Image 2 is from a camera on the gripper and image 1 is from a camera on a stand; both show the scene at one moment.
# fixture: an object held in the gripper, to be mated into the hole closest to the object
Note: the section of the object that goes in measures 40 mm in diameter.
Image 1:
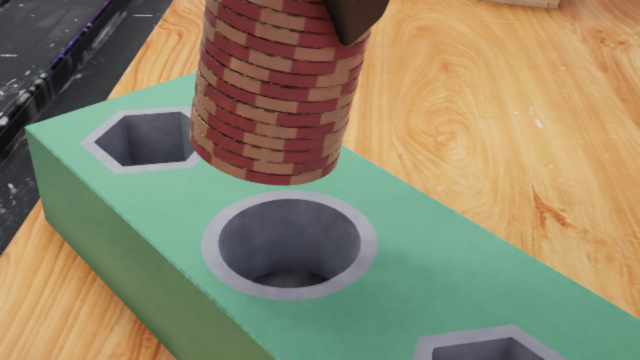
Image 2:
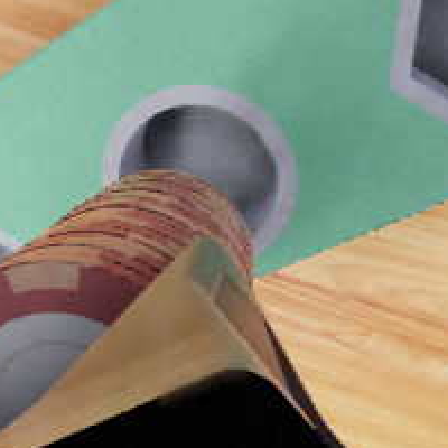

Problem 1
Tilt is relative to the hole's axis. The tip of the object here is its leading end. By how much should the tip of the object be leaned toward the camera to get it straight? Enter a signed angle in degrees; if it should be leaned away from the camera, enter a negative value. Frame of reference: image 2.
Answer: 9.6°

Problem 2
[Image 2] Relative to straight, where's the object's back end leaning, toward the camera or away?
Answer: It's leaning toward the camera.

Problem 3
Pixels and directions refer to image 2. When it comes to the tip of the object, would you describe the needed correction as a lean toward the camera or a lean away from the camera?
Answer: Toward

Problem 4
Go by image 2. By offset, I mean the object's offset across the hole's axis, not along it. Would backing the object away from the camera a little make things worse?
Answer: Yes

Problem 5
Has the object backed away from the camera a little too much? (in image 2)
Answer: Yes
